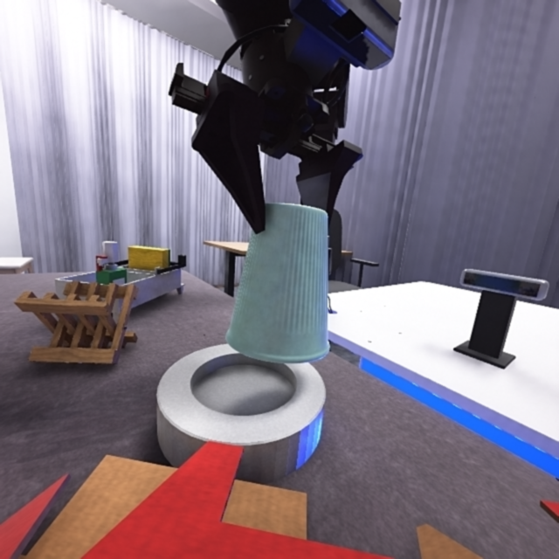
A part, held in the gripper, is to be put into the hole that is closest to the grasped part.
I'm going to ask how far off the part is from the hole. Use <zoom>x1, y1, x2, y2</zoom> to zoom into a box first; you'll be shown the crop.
<zoom>140, 190, 430, 480</zoom>
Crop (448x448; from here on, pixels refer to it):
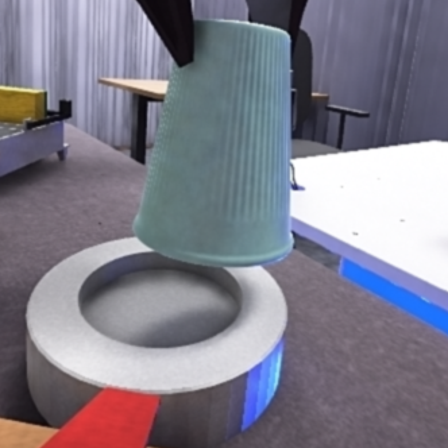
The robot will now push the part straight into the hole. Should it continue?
Not yet. Swing the part's back end 4° closer to the camera, pivoting on its lower end. Shift the part 24.6 mm left and 4.3 mm closer to the camera. Then slide it straight in.
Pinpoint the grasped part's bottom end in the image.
(213, 231)
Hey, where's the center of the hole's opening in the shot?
(162, 290)
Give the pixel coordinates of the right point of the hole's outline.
(242, 294)
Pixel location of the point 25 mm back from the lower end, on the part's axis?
(218, 186)
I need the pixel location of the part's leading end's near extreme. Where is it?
(216, 267)
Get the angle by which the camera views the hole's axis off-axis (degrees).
57
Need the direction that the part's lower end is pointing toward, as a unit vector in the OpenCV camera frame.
[-0.11, 0.99, 0.12]
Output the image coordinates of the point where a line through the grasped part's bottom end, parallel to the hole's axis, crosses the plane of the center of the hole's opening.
(208, 288)
